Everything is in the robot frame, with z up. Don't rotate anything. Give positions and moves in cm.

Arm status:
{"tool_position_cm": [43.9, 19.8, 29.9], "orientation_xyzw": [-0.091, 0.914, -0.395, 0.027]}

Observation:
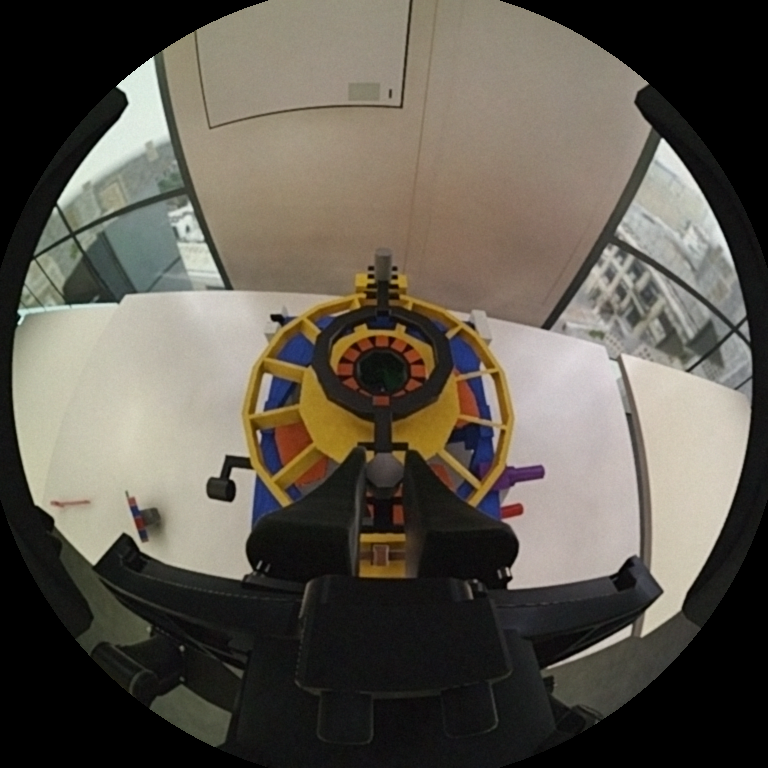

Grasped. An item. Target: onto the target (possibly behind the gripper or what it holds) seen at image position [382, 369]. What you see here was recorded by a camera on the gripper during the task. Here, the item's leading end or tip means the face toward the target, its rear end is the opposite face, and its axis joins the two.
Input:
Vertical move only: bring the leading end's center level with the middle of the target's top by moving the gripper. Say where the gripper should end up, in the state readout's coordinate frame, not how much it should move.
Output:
[43.9, 19.8, 28.4]
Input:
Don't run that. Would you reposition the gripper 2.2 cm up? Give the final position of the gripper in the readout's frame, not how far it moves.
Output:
[43.9, 19.8, 32.1]
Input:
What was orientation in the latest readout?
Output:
[-0.091, 0.914, -0.395, 0.027]
